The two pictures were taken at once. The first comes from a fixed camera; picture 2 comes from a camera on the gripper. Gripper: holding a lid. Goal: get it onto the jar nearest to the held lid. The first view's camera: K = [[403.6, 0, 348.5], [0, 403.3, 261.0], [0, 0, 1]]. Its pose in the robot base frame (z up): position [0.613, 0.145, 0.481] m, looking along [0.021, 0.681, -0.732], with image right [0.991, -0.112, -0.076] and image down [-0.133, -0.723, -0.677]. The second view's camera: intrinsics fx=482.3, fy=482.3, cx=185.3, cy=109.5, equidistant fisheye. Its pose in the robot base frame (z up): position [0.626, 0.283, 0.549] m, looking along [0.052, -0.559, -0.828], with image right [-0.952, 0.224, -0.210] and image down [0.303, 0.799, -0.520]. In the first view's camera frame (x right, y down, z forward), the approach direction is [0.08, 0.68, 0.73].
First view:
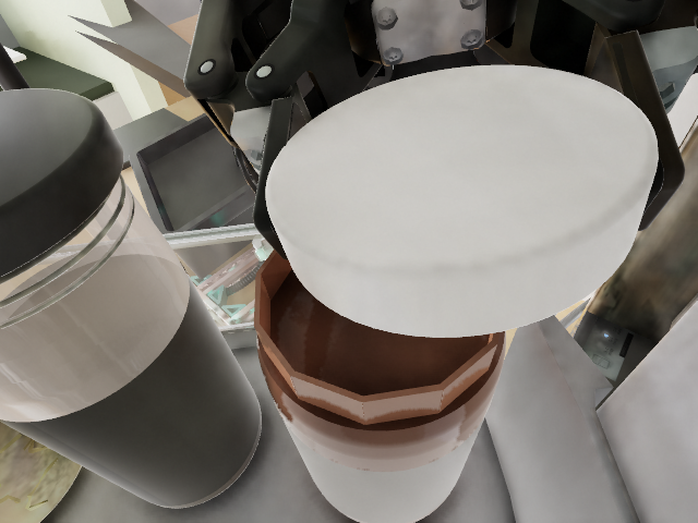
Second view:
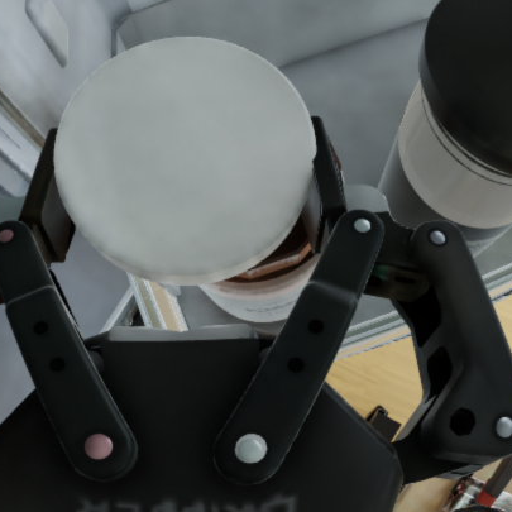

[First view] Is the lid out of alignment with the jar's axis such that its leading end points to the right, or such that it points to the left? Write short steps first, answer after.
Leading end at x=442, y=202
10 mm back along its center line: x=439, y=164
If it were straight, that would be at x=446, y=164
The difference has a component of 7.6 px to the left
At about 4.86 px/mm, that's 7.6 / 4.86 = 1.6 mm
Its tail end leans asin(1.6 / 10) = 9° that way, so its leading end points to the right
Answer: Right

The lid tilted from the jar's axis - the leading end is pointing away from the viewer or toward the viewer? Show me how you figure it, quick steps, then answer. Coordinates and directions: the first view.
If it were straight, the lid would be seen about 51° from end-on
It's seen about 53° from end-on
Its tail end leans 53 - 51 = 2° away from the viewer, so its leading end points toward the viewer
Answer: Toward

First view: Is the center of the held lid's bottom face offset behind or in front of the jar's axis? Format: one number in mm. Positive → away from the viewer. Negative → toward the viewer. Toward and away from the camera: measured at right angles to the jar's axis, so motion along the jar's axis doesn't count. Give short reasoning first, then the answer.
The first view: leading end at x=442, y=202, jar at x=376, y=280
The second view: leading end at x=186, y=163, jar at x=243, y=174
Let g be the gap along the axis, d the offset away from the first view's camera, and s the offset to the right in the first view
s ≈ 15.3 mm
In the first view it looks 17.2 mm out along the axis: 0.64 g + 0.76 d - 0.08 s = 17.2
In the second view it looks 7.6 mm out along the axis: 0.42 g - 0.89 d + 0.16 s = 7.6
Solving: g = 22.9 mm, d = 5.0 mm
Answer: 5.0

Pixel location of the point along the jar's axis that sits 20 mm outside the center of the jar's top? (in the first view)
x=373, y=224

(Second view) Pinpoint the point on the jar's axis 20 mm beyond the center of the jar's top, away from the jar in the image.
x=237, y=148

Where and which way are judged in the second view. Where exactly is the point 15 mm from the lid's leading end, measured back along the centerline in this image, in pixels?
x=183, y=141

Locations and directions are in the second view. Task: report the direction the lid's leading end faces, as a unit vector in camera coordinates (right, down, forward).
[0.05, 0.50, 0.86]

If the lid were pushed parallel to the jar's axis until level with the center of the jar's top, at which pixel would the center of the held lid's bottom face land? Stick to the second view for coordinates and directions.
x=200, y=191

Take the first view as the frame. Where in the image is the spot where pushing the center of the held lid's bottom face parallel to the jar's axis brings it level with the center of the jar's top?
x=434, y=268
